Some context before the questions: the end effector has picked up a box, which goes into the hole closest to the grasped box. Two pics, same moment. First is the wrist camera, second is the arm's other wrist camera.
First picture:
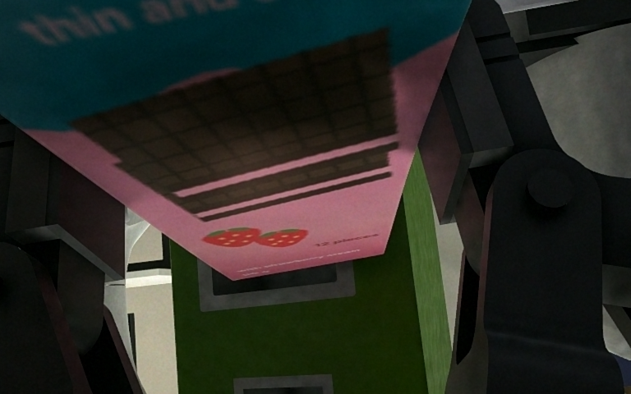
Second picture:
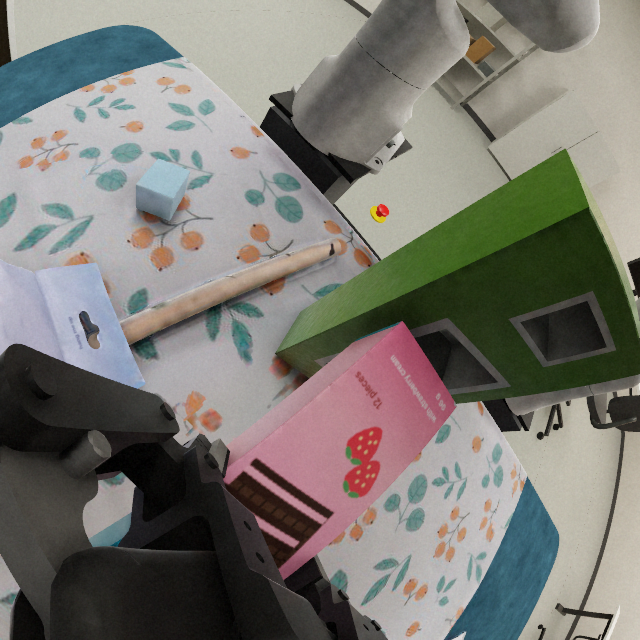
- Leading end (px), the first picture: (298, 204)
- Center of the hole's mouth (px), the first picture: (267, 229)
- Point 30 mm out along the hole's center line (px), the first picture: (224, 223)
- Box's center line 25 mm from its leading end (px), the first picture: (292, 182)
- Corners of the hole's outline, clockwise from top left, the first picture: (205, 182), (325, 158), (338, 282), (213, 296)
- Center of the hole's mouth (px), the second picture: (442, 364)
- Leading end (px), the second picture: (405, 369)
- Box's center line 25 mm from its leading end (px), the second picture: (374, 400)
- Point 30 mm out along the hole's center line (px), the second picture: (427, 411)
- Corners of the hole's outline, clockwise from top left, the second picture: (386, 346), (446, 327), (498, 382), (439, 390)
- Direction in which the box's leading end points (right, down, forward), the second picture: [0.73, -0.52, 0.44]
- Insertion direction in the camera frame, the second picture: [0.43, -0.76, 0.48]
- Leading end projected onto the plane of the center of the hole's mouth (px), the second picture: (413, 345)
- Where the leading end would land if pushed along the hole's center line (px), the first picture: (316, 208)
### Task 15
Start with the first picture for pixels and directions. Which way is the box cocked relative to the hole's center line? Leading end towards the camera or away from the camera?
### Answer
Away
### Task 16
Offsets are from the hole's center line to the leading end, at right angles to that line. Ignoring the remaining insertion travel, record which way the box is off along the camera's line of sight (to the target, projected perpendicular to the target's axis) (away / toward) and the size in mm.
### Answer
Toward, 18.4 mm
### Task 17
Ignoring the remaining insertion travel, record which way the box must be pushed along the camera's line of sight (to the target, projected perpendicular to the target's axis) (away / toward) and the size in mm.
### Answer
Away, 18.4 mm
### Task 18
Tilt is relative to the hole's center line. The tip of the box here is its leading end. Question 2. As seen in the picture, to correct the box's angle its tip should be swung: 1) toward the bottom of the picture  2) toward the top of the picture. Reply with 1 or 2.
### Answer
2
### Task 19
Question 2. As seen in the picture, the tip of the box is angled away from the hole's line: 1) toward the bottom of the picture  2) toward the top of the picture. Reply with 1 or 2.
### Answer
1
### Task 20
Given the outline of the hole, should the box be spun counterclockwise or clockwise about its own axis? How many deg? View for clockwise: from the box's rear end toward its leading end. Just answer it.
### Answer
5° clockwise
